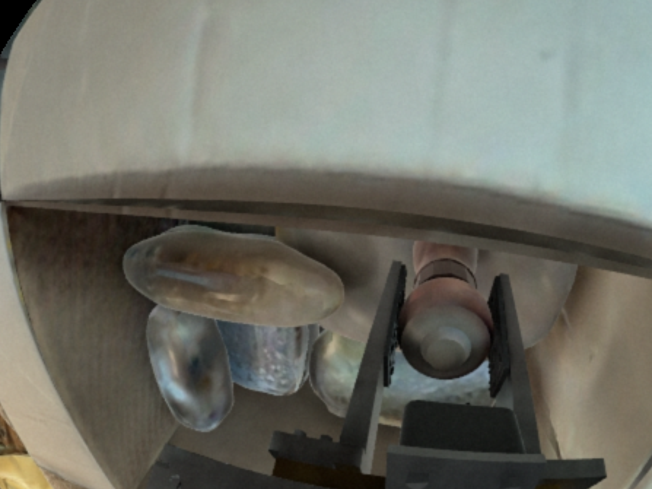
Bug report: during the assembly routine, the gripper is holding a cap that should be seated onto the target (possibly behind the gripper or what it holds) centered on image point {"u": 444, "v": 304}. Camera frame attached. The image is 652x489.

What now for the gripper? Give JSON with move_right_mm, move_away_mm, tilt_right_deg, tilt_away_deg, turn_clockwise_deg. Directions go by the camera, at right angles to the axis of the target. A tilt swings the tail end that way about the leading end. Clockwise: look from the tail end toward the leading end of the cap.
{"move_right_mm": -0.2, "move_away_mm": 5.2, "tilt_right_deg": -1, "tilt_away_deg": -1, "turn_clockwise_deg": 0}
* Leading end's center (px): (445, 316)
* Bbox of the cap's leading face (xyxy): [402, 276, 487, 352]
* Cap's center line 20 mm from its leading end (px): (445, 340)
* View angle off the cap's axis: 29 deg
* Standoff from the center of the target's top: 0.0238 m
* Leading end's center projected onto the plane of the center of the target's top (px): (445, 295)
